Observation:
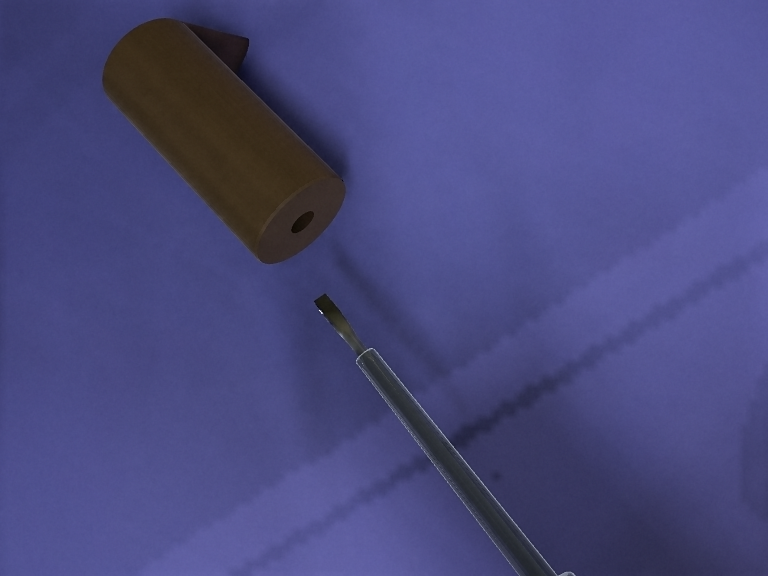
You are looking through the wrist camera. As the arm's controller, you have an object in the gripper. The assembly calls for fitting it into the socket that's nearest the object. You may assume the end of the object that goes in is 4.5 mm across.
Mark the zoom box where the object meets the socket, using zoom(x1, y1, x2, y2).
zoom(170, 170, 470, 470)
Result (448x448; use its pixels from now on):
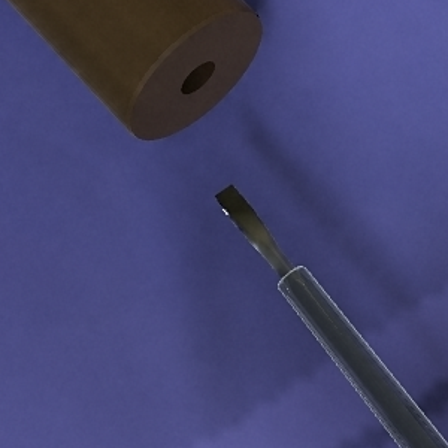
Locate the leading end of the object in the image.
[223, 190]
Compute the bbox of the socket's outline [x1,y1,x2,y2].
[181, 61, 215, 94]
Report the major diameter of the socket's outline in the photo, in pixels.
44 px
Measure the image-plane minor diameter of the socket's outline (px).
18 px
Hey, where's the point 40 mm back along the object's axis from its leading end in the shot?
[419, 439]
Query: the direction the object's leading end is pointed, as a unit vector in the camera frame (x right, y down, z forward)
[-0.61, -0.74, 0.27]
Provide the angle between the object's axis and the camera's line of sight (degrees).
72°
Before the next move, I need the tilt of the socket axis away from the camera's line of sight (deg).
66°
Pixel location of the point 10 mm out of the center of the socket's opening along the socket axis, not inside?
[248, 129]
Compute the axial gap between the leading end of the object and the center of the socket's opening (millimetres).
12.7 mm
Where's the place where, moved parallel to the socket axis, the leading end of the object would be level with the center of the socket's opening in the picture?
[160, 124]
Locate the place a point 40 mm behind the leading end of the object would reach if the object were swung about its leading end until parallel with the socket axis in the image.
[440, 421]
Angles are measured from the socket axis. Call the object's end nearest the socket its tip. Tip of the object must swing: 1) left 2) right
1
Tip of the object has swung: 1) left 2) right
2
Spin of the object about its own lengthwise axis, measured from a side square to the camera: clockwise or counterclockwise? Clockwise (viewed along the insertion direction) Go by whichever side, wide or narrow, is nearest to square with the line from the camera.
clockwise
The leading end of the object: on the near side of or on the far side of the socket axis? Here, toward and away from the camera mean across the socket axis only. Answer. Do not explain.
far side
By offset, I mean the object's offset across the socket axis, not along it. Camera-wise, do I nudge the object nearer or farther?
nearer
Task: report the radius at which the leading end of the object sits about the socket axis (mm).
8.2 mm
